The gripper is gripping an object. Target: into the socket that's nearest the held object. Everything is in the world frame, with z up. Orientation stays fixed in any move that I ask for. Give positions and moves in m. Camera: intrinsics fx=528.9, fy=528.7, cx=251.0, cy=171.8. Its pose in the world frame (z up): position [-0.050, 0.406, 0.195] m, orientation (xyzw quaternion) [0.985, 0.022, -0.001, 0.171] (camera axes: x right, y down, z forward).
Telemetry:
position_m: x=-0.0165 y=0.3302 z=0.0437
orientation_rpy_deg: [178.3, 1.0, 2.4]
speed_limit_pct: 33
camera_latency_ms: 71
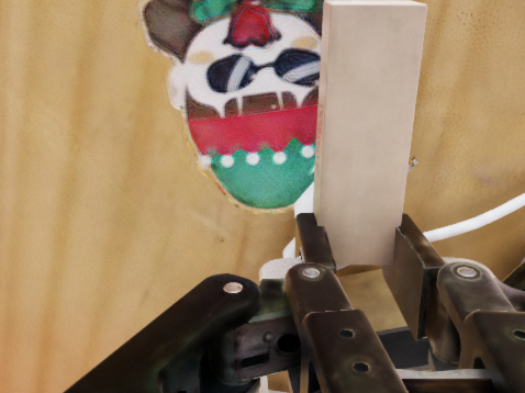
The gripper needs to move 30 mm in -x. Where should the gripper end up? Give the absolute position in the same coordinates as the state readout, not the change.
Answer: x=-0.0465 y=0.3302 z=0.0437

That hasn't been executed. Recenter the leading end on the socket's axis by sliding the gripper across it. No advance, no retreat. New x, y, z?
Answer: x=-0.0027 y=0.3340 z=0.0469
